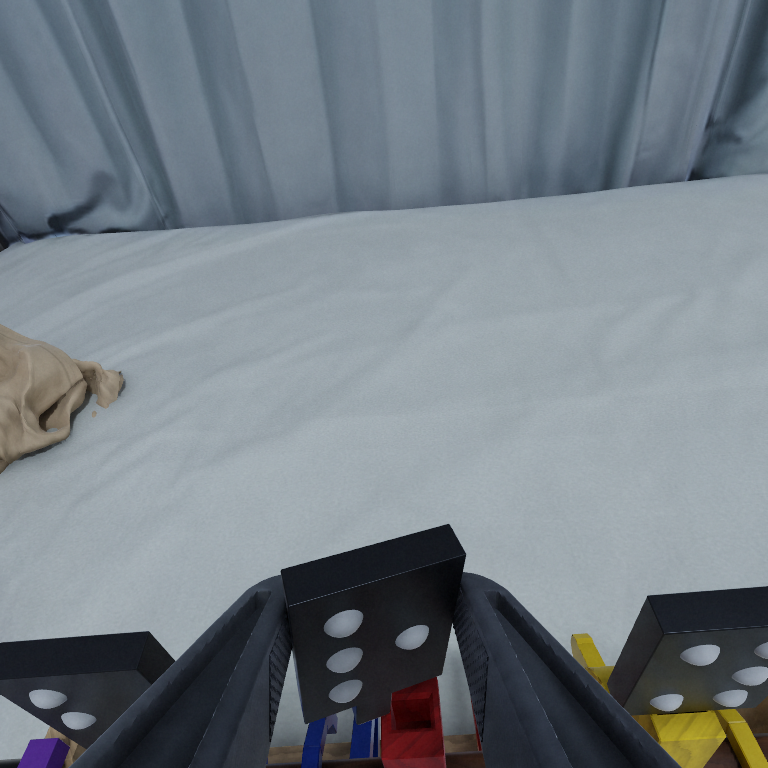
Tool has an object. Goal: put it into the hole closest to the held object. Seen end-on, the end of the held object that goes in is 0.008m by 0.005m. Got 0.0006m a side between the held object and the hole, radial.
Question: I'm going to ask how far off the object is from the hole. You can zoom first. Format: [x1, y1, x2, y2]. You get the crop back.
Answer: [280, 588, 460, 768]
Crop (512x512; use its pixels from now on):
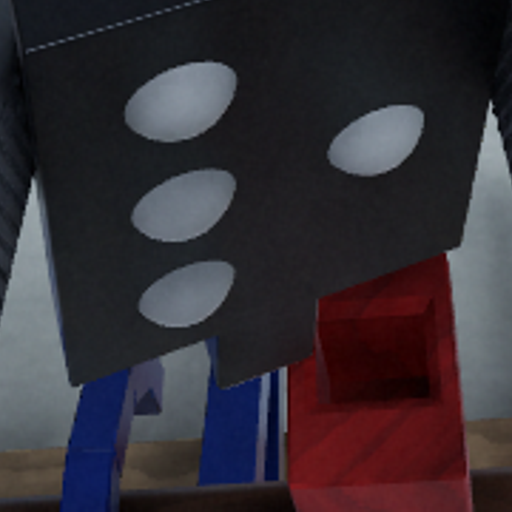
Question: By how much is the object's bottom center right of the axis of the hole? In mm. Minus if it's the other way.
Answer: -8.9
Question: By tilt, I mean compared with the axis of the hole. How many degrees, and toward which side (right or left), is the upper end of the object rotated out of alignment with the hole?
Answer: 8.1° to the right
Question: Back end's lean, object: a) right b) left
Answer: a
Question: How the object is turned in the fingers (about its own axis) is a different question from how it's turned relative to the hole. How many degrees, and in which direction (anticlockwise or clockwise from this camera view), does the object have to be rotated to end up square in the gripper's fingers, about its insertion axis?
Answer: 19.1°, clockwise
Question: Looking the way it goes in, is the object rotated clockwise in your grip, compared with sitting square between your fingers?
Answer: No
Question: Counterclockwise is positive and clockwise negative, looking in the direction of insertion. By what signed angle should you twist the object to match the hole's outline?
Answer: -18.4°
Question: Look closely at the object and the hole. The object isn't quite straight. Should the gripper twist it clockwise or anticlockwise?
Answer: clockwise
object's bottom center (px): [257, 355]
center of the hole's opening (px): [370, 353]
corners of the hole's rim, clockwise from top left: [308, 310], [427, 302], [435, 398], [310, 406]
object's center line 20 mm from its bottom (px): [261, 235]
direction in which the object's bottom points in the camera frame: [-0.03, 0.81, 0.58]
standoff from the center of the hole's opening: 4.2 mm
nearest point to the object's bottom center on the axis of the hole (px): [366, 332]
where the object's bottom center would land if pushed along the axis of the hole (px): [263, 376]
